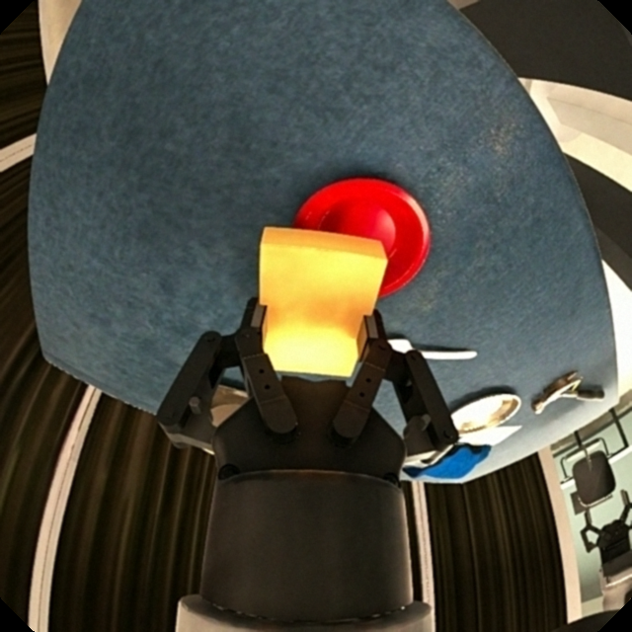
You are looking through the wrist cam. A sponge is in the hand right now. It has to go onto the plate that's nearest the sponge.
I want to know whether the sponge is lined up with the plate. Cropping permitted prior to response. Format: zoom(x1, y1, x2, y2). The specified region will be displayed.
zoom(200, 70, 520, 390)
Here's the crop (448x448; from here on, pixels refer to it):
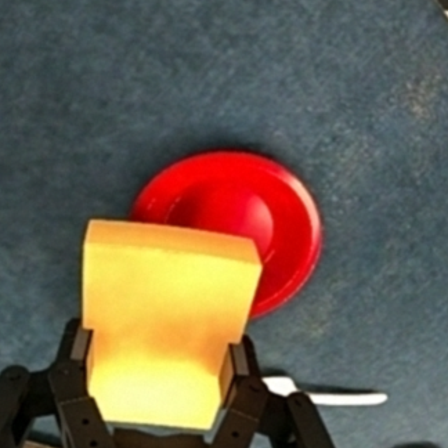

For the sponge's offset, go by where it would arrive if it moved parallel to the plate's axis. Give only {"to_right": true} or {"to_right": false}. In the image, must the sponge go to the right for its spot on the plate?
{"to_right": true}

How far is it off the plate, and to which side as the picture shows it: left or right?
34.5 mm to the left

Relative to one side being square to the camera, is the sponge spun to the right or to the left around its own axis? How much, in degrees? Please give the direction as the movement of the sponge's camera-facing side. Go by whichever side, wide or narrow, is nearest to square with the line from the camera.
right, 4.5 deg

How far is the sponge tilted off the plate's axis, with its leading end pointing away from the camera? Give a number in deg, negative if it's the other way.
3.5

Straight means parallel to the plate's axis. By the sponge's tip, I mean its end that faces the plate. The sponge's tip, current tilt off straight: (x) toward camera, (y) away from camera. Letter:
y

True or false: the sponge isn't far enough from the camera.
False
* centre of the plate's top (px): [225, 247]
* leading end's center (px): [160, 322]
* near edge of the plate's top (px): [221, 151]
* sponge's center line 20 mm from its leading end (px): [159, 349]
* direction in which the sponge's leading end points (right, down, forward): [0.02, -0.65, 0.76]
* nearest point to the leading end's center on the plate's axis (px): [230, 272]
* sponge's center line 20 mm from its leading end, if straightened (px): [159, 351]
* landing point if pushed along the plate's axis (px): [160, 295]
